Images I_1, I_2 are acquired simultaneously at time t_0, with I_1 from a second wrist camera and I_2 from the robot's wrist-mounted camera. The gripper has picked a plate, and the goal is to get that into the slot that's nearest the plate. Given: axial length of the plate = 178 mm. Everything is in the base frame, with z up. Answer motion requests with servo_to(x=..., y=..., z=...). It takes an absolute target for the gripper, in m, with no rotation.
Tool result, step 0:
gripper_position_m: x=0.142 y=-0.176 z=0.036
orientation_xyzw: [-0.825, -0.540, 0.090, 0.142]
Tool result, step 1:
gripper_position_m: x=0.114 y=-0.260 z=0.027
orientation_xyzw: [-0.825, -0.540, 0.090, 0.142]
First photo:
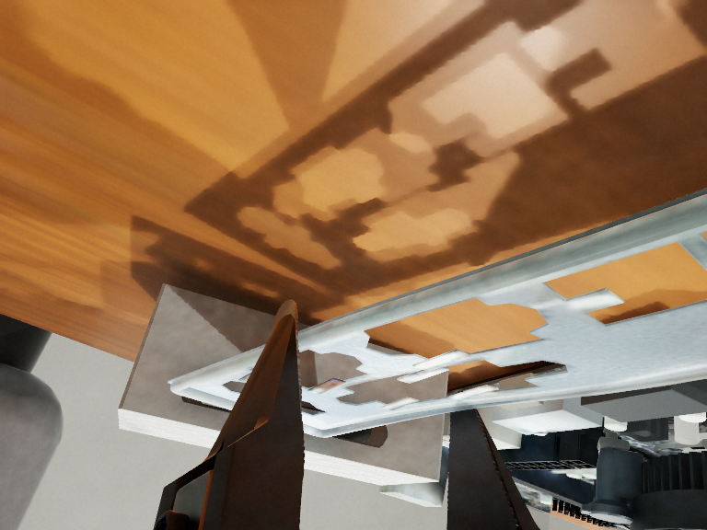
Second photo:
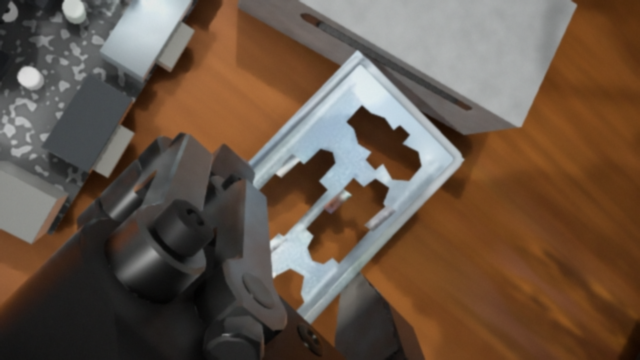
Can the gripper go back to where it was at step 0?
servo_to(x=0.142, y=-0.176, z=0.036)
